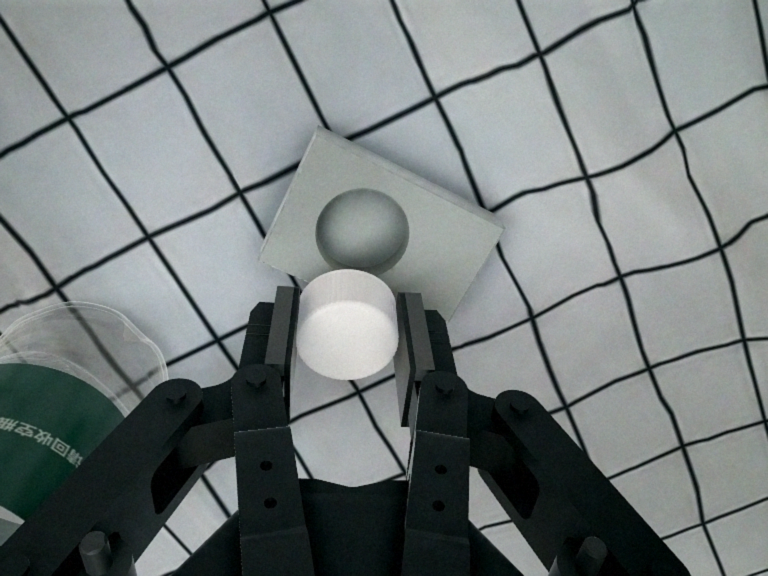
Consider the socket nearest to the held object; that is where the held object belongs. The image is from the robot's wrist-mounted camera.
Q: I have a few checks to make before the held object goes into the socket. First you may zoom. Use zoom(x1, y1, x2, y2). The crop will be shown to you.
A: zoom(210, 140, 480, 410)
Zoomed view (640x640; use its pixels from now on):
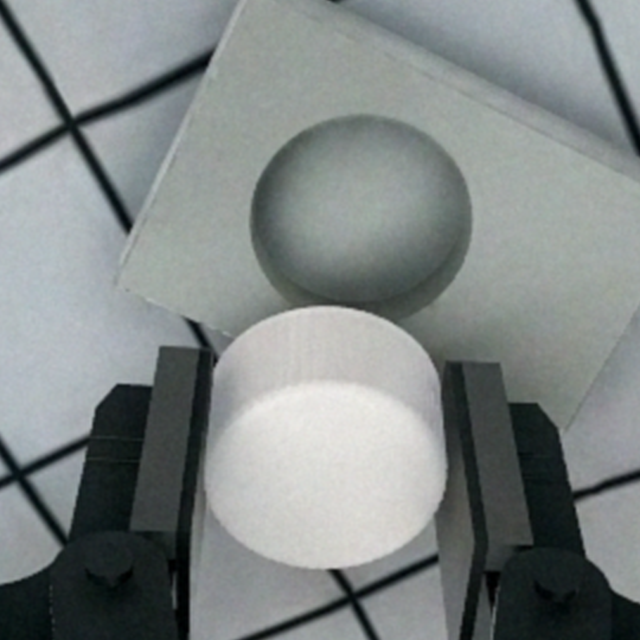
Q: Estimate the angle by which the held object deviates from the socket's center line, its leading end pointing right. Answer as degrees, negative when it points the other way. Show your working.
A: Leading end at (325, 402)
10 mm back along its center line: (325, 449)
If it were straight, that would be at (326, 435)
The difference has a component of 2.8 px left
At about 7.78 px/mm, that's 2.8 / 7.78 = 0.4 mm
Its tail end leans asin(0.4 / 10) = 2° that way, so its leading end points right
So: +2
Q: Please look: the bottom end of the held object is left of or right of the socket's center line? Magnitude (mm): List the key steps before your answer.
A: Leading end at (325, 402), socket at (361, 223)
Gap along the axis ≈ 23.6 mm
Pushed straight in, it lands at (321, 334)
Its miss has a component of 49.3 px left
Scale that way ≈ 6.83 px/mm
Offset = 49.3 / 6.83 = 7.2 mm
So: left, 7.2 mm
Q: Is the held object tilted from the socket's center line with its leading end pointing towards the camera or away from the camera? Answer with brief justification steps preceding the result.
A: Leading end at (325, 402)
10 mm back along its center line: (325, 449)
If it were straight, that would be at (326, 435)
The difference has a component of 14.6 px away from the camera
At about 6.95 px/mm, that's 14.6 / 6.95 = 2.1 mm
Its tail end leans asin(2.1 / 10) = 12° that way, so its leading end points towards the camera
So: towards
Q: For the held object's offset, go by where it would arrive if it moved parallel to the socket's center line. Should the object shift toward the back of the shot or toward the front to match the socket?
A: Toward the front
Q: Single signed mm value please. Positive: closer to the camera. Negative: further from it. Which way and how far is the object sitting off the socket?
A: -16.7
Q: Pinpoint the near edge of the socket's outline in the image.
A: (353, 114)
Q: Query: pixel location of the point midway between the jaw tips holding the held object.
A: (325, 438)
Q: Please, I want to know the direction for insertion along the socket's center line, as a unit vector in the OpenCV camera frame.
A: [-0.07, -0.39, 0.92]
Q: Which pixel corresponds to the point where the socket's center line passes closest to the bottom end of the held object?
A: (369, 281)
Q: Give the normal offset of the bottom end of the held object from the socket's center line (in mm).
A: 18.2 mm
